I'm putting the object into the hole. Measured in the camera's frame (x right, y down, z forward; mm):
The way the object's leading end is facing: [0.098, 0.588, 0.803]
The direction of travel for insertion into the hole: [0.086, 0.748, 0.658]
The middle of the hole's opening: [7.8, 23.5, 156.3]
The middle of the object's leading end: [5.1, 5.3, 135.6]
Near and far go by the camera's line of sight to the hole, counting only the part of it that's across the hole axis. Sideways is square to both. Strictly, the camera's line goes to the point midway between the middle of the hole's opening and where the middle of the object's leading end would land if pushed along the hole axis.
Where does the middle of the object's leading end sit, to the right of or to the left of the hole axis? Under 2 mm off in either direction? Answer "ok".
ok
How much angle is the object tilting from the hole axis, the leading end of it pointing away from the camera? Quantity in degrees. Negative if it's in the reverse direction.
12
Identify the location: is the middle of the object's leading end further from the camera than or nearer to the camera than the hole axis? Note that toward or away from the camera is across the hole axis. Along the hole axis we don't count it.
nearer
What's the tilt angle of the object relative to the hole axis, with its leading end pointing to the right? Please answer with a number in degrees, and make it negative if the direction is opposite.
1
